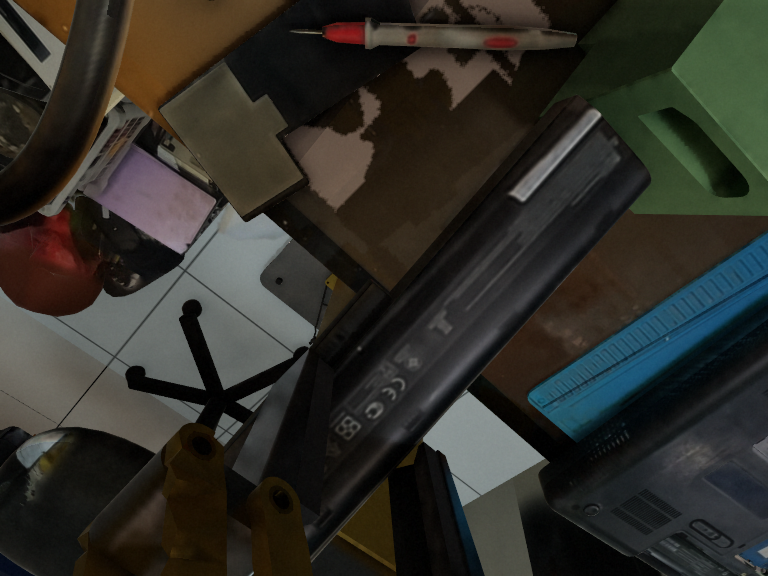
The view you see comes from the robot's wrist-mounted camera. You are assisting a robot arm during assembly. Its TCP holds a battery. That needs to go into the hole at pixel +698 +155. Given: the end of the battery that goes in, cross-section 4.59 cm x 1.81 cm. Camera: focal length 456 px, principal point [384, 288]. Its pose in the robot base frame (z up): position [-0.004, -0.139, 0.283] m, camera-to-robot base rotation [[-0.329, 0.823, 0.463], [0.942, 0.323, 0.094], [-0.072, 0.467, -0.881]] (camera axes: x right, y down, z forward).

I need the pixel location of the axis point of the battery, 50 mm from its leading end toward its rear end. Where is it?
[516, 245]

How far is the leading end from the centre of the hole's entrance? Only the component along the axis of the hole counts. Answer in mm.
13 mm

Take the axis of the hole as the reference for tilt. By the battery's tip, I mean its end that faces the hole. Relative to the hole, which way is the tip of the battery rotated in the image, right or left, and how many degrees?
Right, 4 degrees

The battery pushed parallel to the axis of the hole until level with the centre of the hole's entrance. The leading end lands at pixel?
[630, 113]

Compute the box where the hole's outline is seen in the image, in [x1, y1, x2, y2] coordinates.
[639, 107, 749, 197]

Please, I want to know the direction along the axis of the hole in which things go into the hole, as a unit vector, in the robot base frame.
[-0.86, 0.32, -0.39]

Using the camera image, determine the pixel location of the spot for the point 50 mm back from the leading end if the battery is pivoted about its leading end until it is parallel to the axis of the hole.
[524, 250]

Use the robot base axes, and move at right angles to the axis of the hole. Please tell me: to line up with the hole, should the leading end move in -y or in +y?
+y

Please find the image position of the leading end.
[608, 142]

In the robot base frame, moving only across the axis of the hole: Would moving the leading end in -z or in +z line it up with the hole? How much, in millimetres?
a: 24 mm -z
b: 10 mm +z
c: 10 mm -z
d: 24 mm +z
b

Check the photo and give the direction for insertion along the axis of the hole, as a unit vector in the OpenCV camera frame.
[0.61, -0.79, -0.02]

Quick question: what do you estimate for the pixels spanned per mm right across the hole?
3.0

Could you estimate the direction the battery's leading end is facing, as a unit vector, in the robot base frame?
[-0.86, 0.37, -0.35]

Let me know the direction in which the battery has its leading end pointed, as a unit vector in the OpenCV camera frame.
[0.66, -0.75, -0.05]
